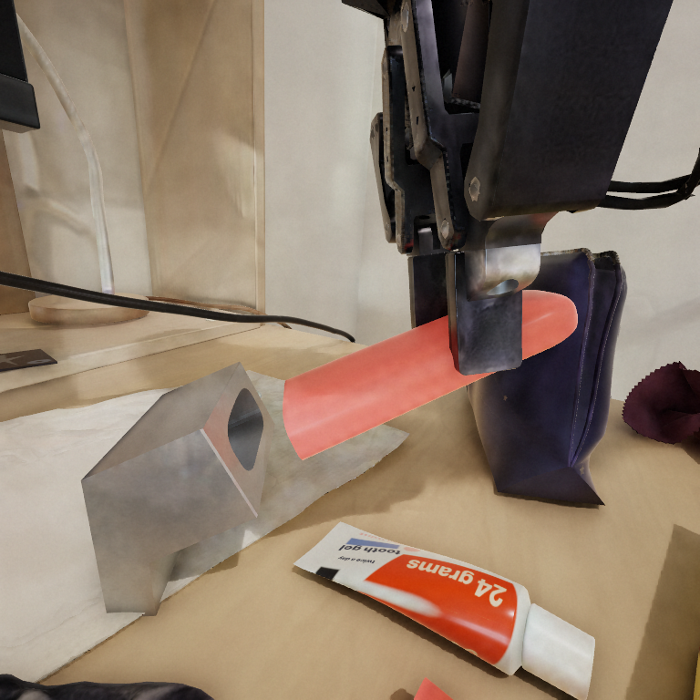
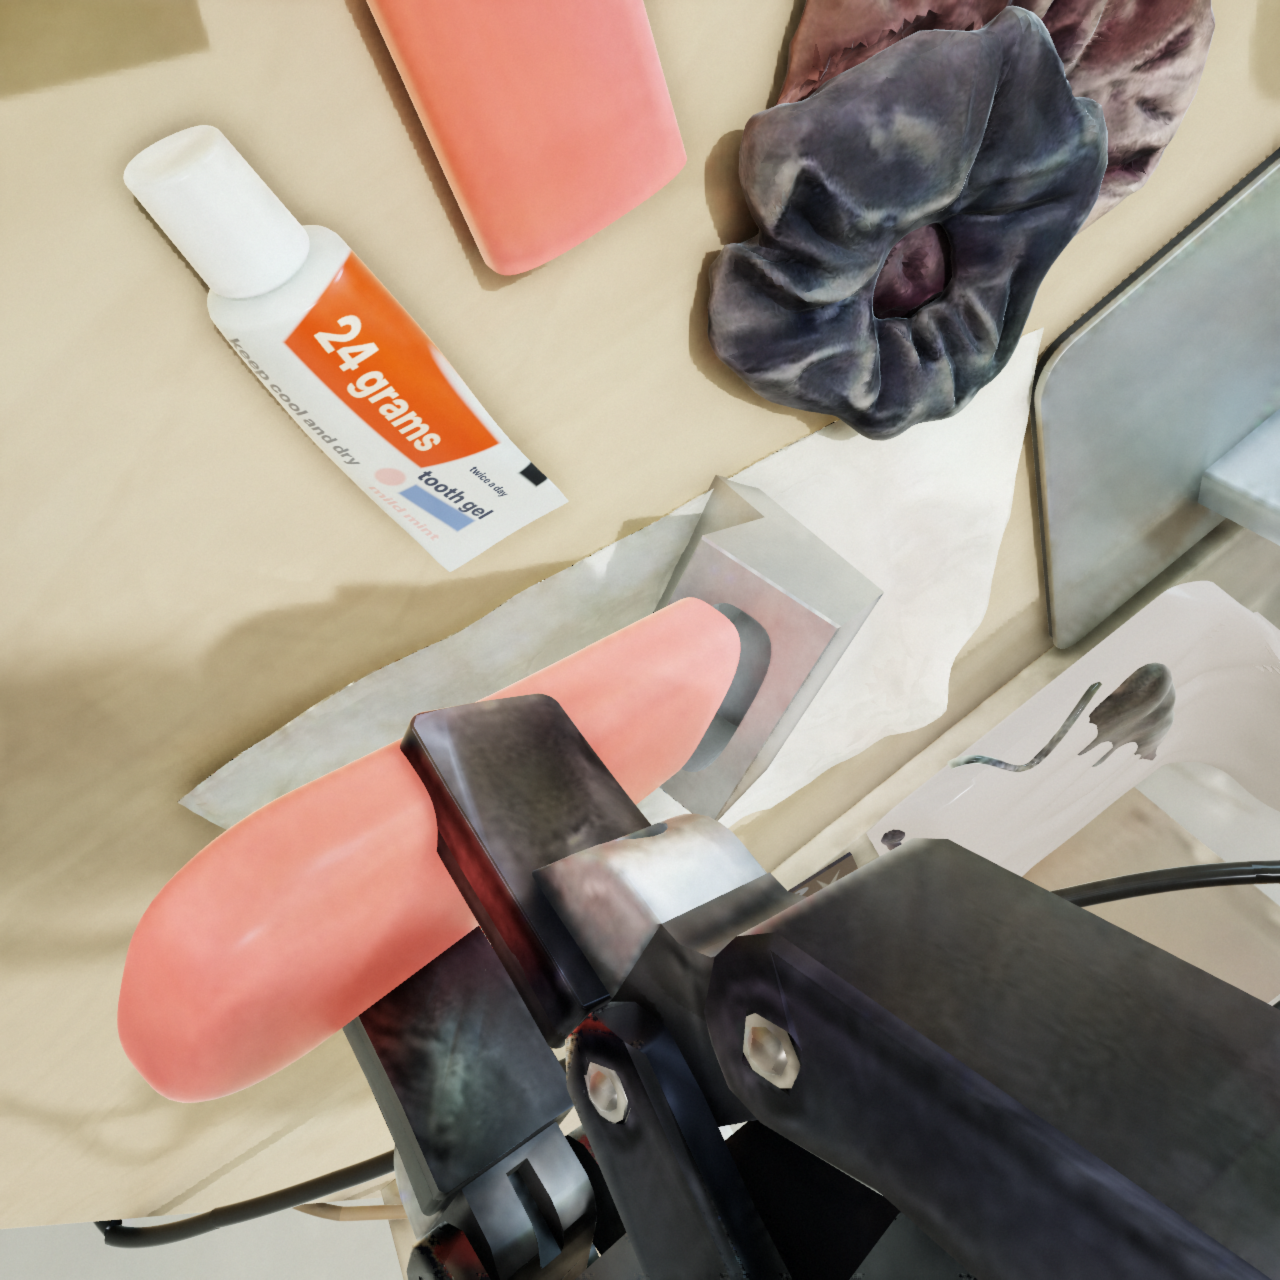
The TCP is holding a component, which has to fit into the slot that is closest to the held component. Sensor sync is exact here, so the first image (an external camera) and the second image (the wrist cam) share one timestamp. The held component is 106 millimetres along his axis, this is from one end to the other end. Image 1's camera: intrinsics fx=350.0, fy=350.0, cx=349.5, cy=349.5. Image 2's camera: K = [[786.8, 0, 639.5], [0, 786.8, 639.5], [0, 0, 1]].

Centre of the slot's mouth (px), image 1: (247, 424)
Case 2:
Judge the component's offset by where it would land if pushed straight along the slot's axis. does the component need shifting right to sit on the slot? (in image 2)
no
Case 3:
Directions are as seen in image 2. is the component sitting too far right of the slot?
yes
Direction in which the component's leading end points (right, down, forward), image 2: [0.49, -0.24, 0.84]
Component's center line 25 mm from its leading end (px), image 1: (354, 389)
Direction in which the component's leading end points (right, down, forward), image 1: [-0.92, 0.40, 0.01]
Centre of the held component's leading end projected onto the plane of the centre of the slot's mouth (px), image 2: (713, 668)
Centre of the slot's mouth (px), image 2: (707, 691)
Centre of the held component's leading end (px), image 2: (675, 692)
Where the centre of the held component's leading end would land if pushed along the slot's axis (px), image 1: (246, 435)
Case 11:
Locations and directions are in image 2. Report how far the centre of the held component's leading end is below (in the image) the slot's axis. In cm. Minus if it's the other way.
-0.60
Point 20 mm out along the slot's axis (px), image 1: (294, 404)
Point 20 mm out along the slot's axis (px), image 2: (666, 719)
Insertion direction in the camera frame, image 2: [0.49, -0.23, 0.84]
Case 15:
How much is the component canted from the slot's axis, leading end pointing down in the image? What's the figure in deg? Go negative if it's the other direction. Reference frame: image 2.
0
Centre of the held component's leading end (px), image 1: (292, 415)
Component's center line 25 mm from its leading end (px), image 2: (612, 733)
